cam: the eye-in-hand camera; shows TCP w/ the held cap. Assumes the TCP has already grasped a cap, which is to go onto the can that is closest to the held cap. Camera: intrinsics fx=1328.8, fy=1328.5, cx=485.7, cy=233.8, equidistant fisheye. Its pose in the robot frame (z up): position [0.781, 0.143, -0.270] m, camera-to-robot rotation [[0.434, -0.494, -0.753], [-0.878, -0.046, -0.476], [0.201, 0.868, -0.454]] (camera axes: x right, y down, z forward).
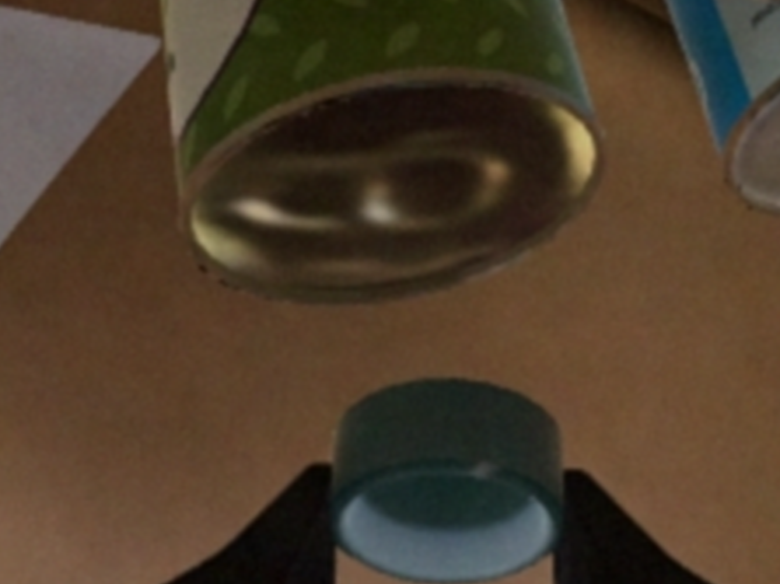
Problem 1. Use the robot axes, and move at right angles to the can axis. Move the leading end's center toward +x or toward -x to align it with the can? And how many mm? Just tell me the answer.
0 mm

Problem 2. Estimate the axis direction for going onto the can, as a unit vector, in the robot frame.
[0.00, 0.00, -1.00]

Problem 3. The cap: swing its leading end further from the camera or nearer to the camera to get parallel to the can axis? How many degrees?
17.0° nearer

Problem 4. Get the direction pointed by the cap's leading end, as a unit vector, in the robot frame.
[-0.17, -0.30, -0.94]

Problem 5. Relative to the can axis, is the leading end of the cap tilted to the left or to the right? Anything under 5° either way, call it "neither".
right

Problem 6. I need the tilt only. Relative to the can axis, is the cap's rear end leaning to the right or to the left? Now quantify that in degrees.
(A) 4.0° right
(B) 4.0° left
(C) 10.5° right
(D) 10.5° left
D

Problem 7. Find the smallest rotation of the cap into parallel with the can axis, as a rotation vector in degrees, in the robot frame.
[17, -10, 0]

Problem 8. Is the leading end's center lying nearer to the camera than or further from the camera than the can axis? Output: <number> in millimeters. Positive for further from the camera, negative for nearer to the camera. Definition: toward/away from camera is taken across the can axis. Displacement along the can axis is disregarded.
0

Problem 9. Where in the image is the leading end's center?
(447, 448)

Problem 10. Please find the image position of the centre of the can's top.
(395, 196)

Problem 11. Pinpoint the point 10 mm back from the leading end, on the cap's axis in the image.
(446, 519)

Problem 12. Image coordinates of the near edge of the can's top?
(372, 81)

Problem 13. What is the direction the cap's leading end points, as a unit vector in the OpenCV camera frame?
[0.00, -0.72, 0.69]

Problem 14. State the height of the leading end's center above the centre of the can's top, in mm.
35

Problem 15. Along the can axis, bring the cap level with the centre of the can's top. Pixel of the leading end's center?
(397, 197)

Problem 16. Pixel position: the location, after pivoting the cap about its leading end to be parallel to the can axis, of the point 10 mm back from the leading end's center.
(464, 527)

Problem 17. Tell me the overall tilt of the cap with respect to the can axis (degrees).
19.9
